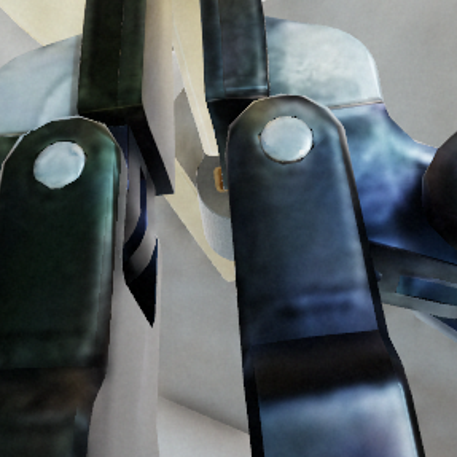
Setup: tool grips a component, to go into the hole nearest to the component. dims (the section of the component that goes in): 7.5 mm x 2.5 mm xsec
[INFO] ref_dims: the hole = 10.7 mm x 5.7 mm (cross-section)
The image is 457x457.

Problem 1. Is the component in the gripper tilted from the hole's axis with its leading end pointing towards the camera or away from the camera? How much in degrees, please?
away, 0.4°

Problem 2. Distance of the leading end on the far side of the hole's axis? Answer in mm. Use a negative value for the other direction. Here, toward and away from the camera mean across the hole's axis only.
0

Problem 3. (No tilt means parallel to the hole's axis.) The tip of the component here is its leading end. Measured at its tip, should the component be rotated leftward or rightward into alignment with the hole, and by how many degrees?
Leftward, 2.0°

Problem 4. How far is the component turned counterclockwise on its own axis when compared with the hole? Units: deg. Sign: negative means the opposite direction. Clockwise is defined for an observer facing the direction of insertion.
0.1

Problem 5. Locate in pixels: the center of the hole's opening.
[240, 177]

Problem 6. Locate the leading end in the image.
[220, 151]

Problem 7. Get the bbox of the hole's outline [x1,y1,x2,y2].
[216, 165, 264, 190]

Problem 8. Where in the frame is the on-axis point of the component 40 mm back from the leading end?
[200, 38]

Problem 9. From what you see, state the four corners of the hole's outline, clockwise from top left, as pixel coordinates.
[216, 168], [262, 165], [264, 187], [218, 190]

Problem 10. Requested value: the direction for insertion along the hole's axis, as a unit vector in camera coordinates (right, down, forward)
[0.01, 0.58, 0.81]

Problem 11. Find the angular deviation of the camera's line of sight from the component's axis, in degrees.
29.1°

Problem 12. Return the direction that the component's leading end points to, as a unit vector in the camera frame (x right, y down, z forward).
[0.05, 0.57, 0.82]

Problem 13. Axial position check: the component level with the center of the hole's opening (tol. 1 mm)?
no

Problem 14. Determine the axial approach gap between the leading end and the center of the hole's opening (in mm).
14 mm

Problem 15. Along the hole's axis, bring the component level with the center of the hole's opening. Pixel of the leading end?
[223, 181]

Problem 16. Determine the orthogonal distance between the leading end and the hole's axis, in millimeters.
4 mm
